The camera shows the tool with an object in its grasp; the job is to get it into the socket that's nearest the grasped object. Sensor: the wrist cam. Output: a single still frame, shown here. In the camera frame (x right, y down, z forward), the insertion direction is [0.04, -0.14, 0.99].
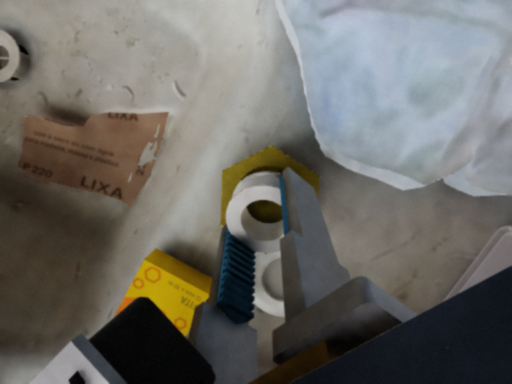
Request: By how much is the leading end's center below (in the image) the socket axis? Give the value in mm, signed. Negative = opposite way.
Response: 0.2
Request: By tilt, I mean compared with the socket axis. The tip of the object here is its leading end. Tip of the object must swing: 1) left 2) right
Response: 1
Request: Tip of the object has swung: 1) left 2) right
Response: 2
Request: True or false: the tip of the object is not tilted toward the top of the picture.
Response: False
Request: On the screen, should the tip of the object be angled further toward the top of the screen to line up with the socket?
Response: No
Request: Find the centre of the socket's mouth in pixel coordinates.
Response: (269, 201)
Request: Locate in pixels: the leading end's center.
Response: (267, 204)
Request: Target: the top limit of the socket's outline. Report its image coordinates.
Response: (269, 165)
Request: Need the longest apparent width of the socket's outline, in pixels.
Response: 71 px
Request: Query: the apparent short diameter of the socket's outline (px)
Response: 69 px
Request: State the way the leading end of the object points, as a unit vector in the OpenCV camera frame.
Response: [0.13, -0.45, 0.88]
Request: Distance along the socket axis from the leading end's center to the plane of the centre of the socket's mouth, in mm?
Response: Hard to tell when looking along the axis: about 0 to 13 mm. A look from the side would settle it.
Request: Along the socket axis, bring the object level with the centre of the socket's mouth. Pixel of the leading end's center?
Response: (267, 201)
